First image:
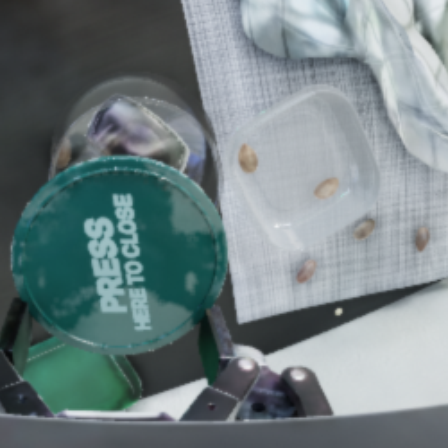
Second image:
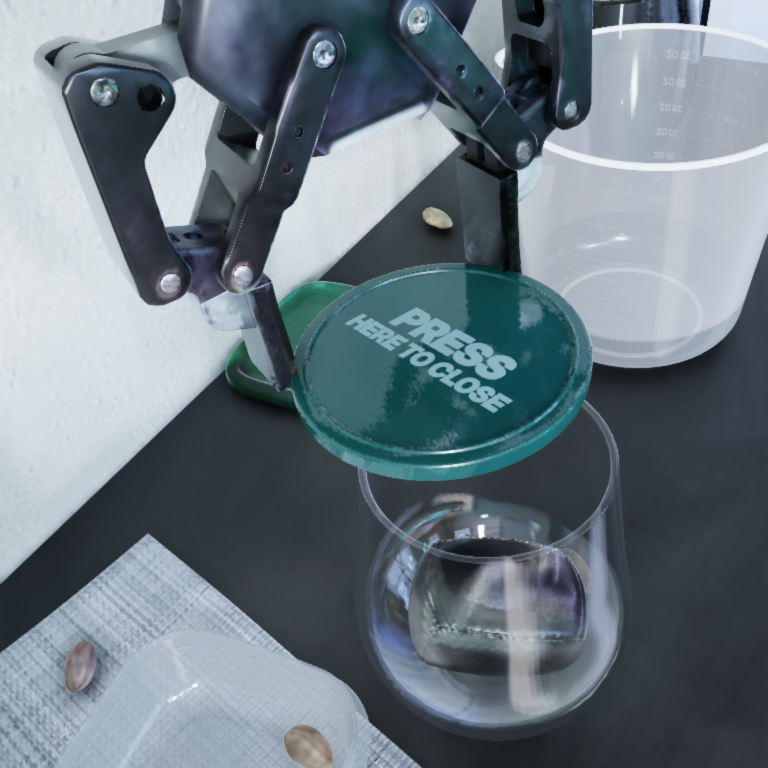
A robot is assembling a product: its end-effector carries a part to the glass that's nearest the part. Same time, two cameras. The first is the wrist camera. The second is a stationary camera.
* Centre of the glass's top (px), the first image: (136, 185)
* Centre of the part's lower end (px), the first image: (119, 261)
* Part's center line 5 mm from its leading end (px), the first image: (119, 266)
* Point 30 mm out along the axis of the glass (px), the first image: (138, 208)
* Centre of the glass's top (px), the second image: (486, 454)
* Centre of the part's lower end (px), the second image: (439, 366)
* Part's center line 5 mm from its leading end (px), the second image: (438, 353)
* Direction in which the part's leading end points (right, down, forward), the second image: [0.12, 0.73, 0.67]
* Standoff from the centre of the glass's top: 9 mm
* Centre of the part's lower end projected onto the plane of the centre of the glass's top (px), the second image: (441, 387)
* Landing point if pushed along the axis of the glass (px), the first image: (119, 252)

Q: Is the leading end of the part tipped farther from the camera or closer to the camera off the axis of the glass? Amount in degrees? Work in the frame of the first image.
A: Closer, 1°

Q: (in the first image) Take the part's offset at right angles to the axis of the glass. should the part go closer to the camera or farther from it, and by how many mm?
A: closer to the camera, 29 mm

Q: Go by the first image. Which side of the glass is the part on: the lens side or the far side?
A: the far side

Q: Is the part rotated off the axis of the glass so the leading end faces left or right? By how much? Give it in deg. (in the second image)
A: Right, 1°
